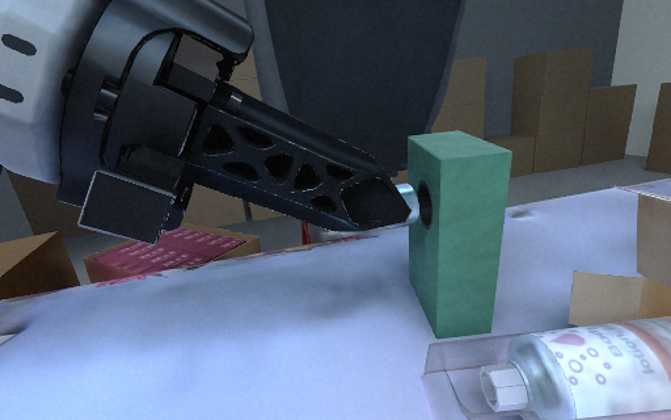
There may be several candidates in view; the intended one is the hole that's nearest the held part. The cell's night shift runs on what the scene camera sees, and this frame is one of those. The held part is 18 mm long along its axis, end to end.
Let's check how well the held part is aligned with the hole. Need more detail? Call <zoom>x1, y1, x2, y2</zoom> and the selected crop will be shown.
<zoom>330, 140, 470, 280</zoom>
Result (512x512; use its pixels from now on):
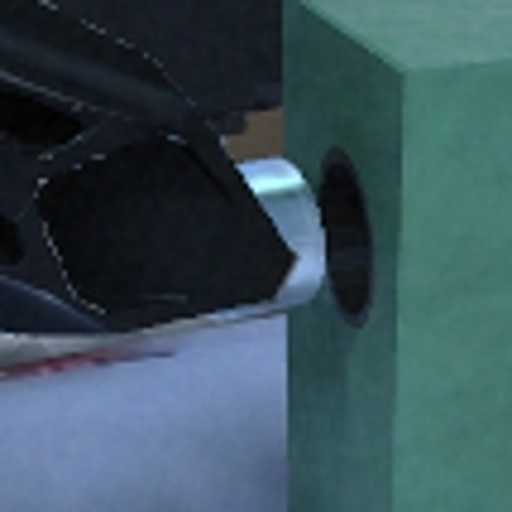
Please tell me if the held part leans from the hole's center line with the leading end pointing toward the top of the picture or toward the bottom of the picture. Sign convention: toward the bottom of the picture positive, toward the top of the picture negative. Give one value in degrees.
-4
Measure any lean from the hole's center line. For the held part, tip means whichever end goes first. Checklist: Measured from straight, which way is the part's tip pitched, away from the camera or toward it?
The tip is pitched 14° away from the camera.
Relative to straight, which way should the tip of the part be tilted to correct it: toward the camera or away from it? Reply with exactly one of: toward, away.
toward
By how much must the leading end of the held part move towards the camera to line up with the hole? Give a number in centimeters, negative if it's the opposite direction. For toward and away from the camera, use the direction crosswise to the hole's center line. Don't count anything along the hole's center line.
-0.5
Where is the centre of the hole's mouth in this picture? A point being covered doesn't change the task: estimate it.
(343, 237)
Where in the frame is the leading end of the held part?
(287, 230)
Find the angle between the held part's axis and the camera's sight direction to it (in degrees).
63°
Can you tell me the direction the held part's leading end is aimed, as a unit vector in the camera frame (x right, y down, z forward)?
[0.95, -0.19, 0.25]
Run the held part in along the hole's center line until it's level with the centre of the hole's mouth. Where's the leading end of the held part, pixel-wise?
(354, 222)
